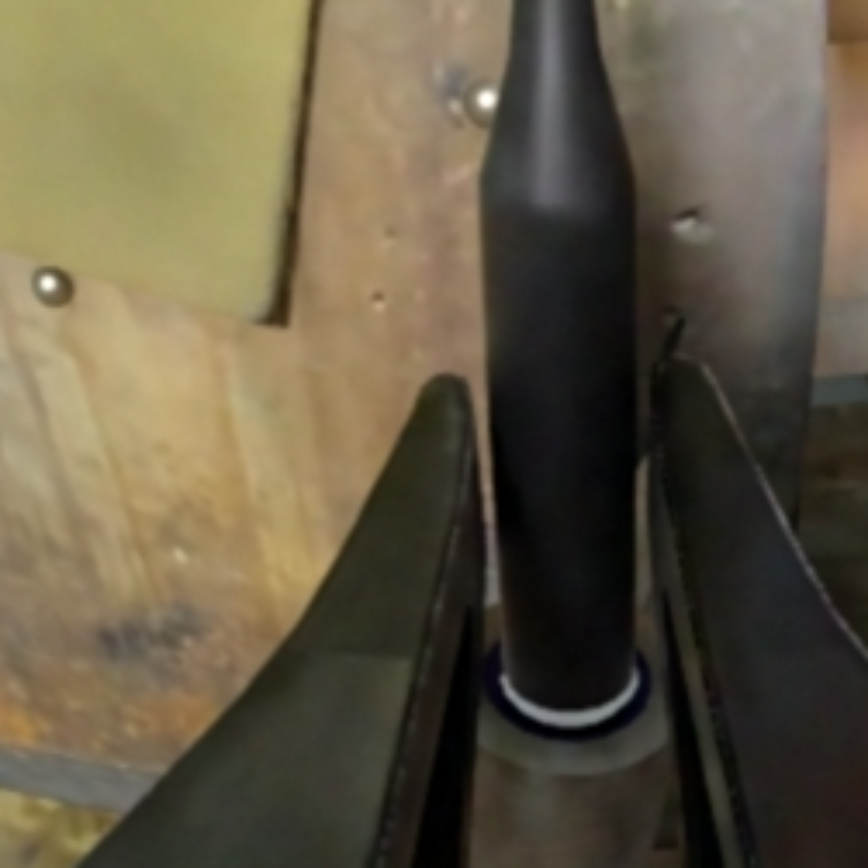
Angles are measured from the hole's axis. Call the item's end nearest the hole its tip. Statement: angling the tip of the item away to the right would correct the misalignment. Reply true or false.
false
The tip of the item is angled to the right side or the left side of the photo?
It is angled to the right side.
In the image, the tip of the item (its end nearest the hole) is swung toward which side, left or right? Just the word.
right
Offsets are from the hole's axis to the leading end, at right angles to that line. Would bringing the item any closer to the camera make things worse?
Yes
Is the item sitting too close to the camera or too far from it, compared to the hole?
Too close
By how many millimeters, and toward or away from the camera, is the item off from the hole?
3.0 mm toward the camera.
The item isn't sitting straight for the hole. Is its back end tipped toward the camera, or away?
Away
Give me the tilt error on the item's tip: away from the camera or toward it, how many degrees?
Toward the camera, 7°
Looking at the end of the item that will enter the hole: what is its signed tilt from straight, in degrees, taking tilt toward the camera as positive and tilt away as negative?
7°
